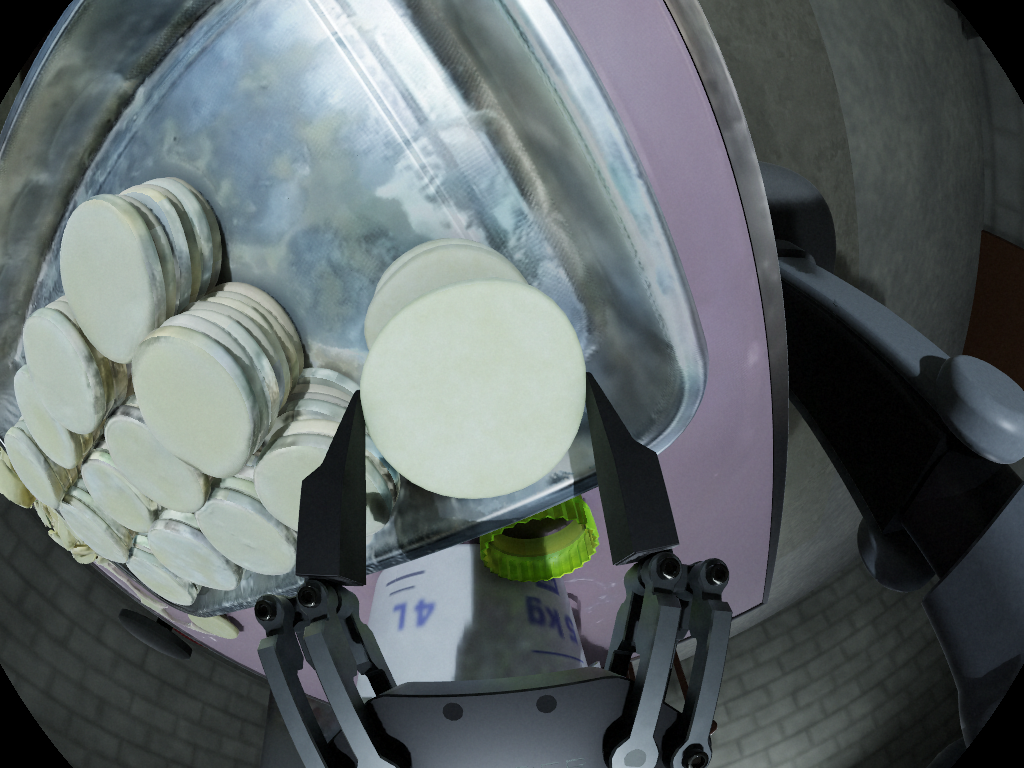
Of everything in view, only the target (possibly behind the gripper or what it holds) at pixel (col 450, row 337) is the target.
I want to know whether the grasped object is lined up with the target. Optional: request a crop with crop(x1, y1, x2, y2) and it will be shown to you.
crop(260, 130, 700, 570)
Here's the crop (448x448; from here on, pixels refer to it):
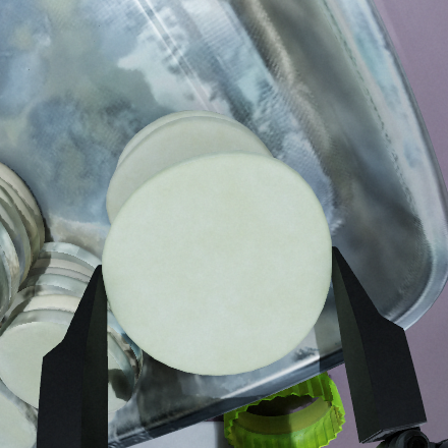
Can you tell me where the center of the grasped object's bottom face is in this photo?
(219,265)
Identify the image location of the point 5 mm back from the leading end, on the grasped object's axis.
(219,270)
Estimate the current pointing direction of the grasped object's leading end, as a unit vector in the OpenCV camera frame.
[-0.09, -0.32, 0.94]
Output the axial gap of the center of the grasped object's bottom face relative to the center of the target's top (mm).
41
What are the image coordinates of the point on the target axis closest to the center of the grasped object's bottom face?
(188,265)
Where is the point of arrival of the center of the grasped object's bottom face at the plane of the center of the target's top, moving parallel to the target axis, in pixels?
(218,211)
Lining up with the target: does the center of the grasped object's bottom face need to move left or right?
Left
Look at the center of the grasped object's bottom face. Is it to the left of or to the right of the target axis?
Right
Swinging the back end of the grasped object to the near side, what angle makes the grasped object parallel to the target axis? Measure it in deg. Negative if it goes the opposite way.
-12.9
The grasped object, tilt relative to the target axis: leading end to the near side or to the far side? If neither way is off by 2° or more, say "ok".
Far side
